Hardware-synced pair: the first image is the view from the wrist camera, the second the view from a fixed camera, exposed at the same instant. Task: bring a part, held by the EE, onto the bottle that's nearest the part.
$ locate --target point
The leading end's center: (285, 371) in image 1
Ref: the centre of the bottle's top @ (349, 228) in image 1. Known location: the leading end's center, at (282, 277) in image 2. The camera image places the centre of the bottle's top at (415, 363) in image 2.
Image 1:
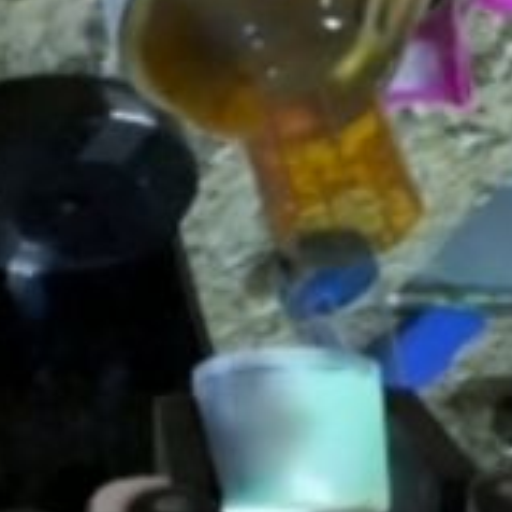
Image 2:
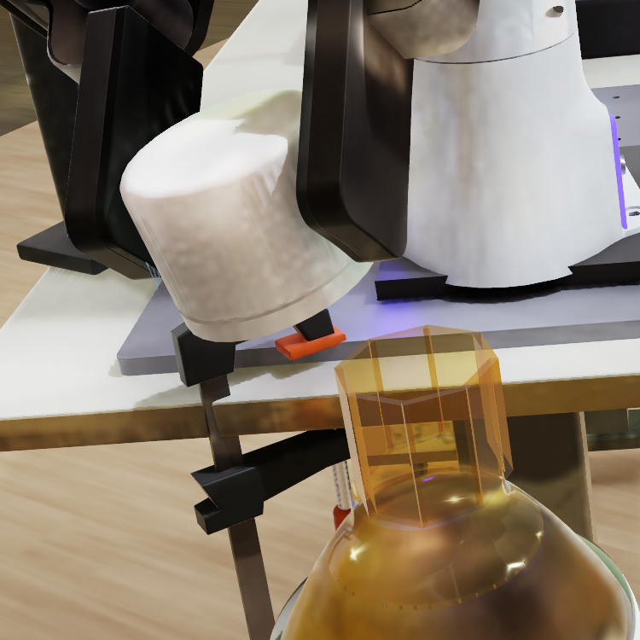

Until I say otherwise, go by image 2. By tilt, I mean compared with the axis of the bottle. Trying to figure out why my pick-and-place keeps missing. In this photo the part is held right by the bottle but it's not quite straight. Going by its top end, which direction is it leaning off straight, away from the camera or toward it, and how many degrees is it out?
Toward the camera, 4°
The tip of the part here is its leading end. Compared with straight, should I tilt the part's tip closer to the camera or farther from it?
Closer to the camera.
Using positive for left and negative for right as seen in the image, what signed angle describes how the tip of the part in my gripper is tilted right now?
-13°
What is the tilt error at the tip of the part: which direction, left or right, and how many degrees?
Right, 13°
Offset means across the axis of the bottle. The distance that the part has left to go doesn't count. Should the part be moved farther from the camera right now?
Yes
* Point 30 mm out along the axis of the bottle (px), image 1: (399, 383)
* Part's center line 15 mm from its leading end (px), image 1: (287, 457)
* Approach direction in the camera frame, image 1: [-0.16, -0.87, 0.46]
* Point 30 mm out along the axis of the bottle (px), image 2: (387, 190)
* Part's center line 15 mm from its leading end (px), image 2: (241, 195)
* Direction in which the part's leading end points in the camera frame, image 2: [0.32, 0.80, 0.50]
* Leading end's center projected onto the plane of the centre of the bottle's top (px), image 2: (305, 394)
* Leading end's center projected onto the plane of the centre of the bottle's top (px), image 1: (258, 272)
